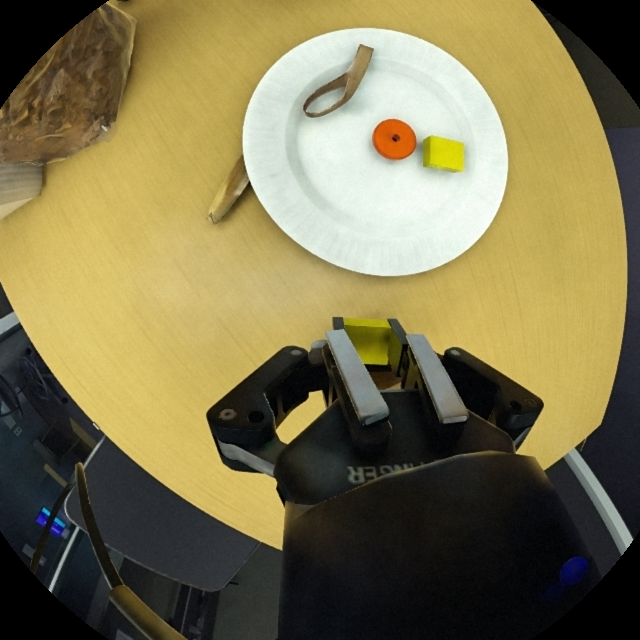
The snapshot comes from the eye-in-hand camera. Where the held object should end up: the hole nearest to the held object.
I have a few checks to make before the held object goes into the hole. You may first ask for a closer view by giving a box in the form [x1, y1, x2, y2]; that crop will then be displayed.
[270, 270, 410, 410]
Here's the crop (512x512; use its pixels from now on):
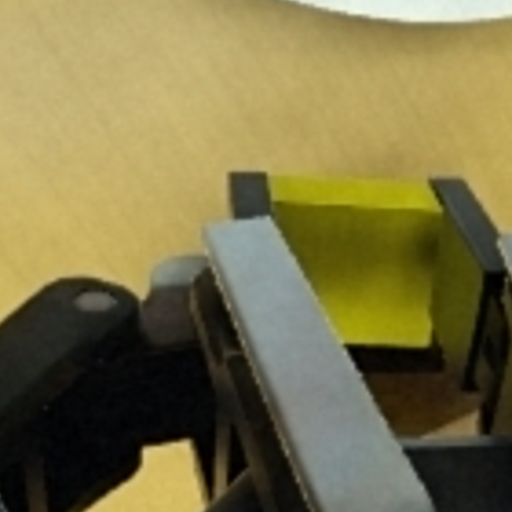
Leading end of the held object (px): (340, 326)
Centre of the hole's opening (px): (373, 352)
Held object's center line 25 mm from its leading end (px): (352, 201)
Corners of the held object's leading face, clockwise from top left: (254, 304), (421, 313), (429, 348), (251, 339)
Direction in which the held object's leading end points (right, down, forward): [-0.02, 0.92, 0.39]
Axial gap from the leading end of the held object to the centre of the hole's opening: 0.5 cm
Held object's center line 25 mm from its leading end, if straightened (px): (352, 202)
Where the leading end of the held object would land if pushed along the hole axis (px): (337, 351)

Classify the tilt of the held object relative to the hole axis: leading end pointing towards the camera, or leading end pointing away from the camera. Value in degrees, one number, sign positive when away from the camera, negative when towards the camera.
-0.8

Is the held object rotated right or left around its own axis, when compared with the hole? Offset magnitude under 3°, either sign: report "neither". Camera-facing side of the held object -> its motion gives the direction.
Left

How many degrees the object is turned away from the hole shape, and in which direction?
6.1° clockwise

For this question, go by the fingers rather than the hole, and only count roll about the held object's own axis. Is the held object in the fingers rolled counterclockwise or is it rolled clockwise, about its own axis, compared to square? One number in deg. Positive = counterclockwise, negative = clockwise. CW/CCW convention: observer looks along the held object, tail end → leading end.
-5.6
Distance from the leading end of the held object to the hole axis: 0.7 cm
